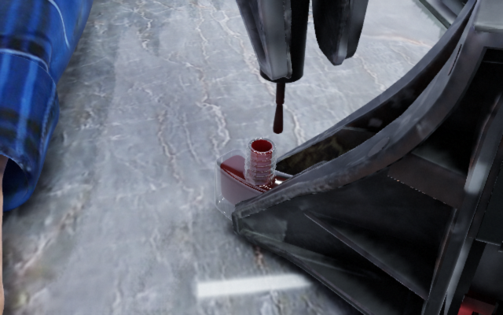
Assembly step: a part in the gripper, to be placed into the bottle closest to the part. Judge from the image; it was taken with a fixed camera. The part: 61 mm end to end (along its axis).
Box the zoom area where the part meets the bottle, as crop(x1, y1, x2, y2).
crop(200, 40, 320, 160)
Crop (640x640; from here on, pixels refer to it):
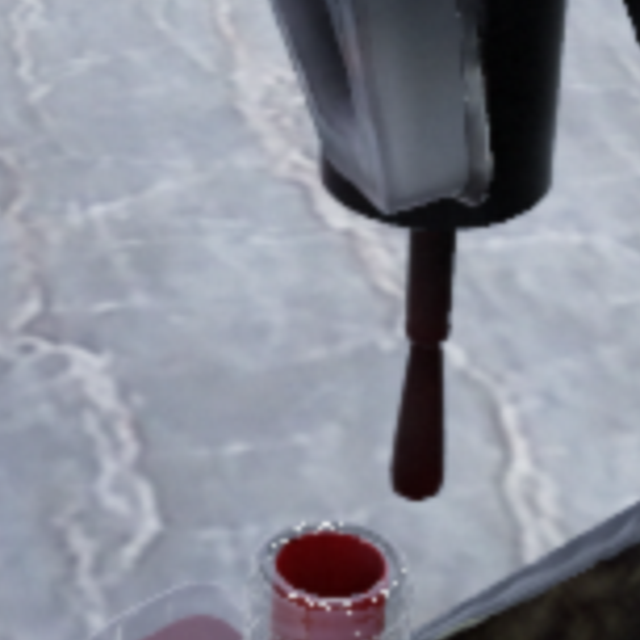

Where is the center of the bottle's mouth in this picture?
x=330, y=564

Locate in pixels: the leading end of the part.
x=416, y=491

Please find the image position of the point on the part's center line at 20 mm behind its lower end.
x=428, y=242

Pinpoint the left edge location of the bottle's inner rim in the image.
x=277, y=560

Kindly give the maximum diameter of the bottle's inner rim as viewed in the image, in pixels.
106 px

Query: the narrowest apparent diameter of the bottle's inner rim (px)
67 px

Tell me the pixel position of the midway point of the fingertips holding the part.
x=493, y=13

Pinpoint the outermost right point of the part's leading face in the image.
x=443, y=492

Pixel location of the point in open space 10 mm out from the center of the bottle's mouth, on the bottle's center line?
x=336, y=445

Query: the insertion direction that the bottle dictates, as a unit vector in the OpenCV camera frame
[-0.02, 0.76, 0.65]

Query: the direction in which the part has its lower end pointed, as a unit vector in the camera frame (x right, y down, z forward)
[-0.01, 0.78, 0.62]

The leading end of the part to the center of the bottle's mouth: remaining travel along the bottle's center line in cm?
0.04 cm

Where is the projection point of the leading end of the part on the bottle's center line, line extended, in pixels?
x=330, y=560

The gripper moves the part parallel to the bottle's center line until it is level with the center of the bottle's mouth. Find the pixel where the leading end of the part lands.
x=415, y=495

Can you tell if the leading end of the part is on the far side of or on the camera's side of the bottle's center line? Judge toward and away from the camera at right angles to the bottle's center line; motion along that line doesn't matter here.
far side

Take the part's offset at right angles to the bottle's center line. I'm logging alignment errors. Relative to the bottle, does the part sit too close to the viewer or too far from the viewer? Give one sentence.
It sits too far from the viewer.

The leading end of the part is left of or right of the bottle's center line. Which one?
right

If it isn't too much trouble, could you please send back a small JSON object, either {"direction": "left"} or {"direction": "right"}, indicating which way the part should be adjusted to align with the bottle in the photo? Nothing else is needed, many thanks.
{"direction": "left"}
